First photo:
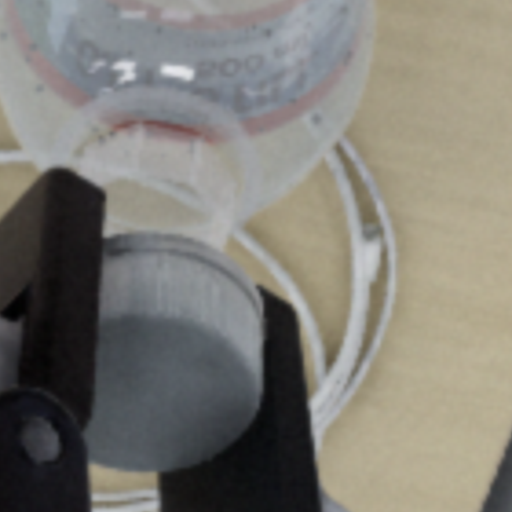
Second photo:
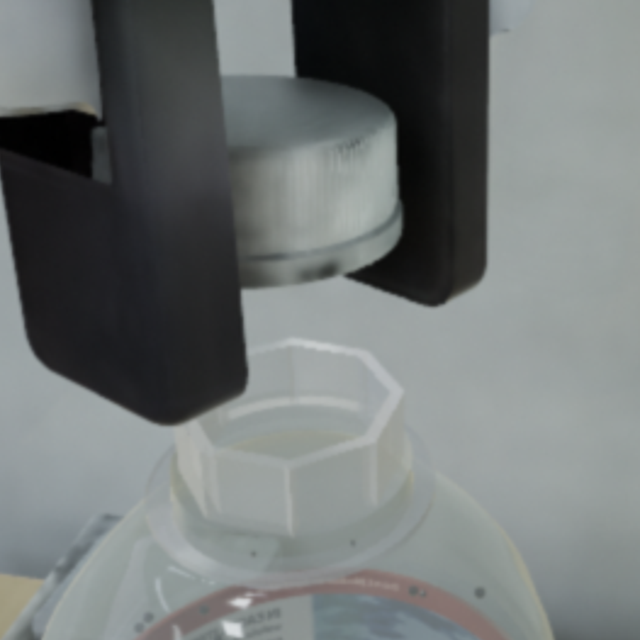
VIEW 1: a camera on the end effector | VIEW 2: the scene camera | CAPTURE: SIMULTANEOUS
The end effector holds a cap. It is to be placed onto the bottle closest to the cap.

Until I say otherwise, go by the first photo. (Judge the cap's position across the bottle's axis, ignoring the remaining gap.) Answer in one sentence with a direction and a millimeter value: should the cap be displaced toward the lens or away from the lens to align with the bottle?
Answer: It should be displaced 3.4 mm away from the lens.
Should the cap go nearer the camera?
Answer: No
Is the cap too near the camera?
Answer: Yes
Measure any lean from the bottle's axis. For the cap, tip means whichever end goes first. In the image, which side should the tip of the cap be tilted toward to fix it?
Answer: Right
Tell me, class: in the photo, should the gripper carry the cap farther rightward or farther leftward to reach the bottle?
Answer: It should carry it farther leftward.
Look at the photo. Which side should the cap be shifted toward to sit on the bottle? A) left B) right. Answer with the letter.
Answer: A
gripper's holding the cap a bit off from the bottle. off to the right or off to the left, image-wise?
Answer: to the right
